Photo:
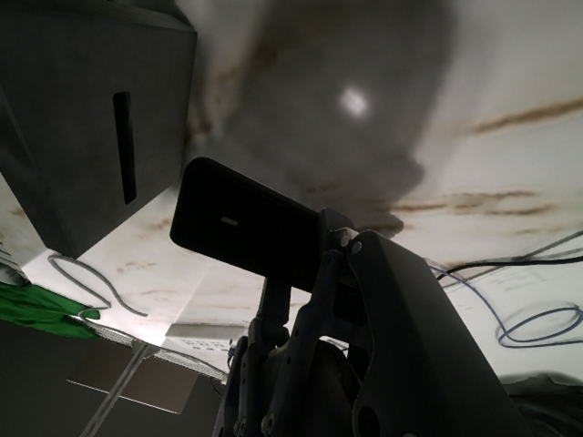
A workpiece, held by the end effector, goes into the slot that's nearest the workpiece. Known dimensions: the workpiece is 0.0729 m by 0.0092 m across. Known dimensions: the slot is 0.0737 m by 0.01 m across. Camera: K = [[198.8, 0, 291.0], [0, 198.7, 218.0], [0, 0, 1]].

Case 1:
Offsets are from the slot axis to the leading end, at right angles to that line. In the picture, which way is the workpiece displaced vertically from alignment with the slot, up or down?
Down
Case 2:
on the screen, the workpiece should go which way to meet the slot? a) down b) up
b
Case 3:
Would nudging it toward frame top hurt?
No
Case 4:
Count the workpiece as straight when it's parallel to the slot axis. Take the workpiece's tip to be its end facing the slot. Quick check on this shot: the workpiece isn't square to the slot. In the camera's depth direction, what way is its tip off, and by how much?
Toward the camera, 7°
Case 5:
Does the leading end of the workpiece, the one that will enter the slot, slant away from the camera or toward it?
toward
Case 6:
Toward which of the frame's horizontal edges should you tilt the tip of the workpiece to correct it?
Toward the top edge
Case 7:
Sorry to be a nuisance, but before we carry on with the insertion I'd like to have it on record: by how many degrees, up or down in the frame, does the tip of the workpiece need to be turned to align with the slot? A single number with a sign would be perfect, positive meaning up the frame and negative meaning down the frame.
+3°
